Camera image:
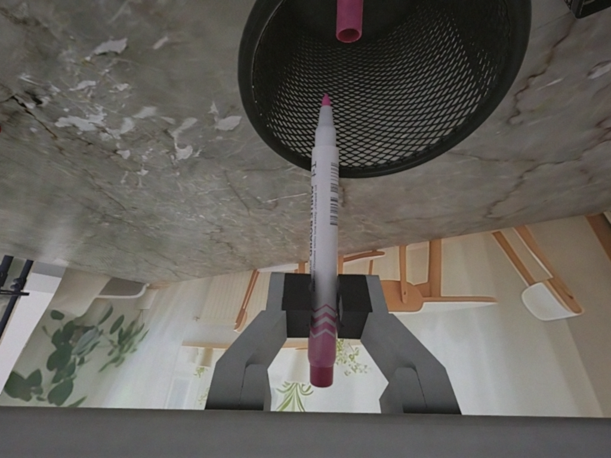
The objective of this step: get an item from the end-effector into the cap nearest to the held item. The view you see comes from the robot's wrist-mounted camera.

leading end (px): (326, 94)
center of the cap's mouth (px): (348, 35)
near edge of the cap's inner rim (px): (349, 28)
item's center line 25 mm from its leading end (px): (325, 152)
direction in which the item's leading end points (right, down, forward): [0.02, -0.99, 0.11]
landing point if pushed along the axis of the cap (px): (328, 24)

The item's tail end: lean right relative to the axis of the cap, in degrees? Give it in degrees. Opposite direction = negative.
1

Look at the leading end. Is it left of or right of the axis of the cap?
left

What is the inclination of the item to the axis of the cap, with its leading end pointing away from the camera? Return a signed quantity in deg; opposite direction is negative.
11

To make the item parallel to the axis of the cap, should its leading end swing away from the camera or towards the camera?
towards

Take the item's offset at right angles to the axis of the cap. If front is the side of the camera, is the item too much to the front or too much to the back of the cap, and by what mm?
Too much to the front, 7.9 mm.

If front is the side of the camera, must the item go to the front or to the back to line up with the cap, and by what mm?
To the back, 7.9 mm.
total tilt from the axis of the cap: 12 degrees
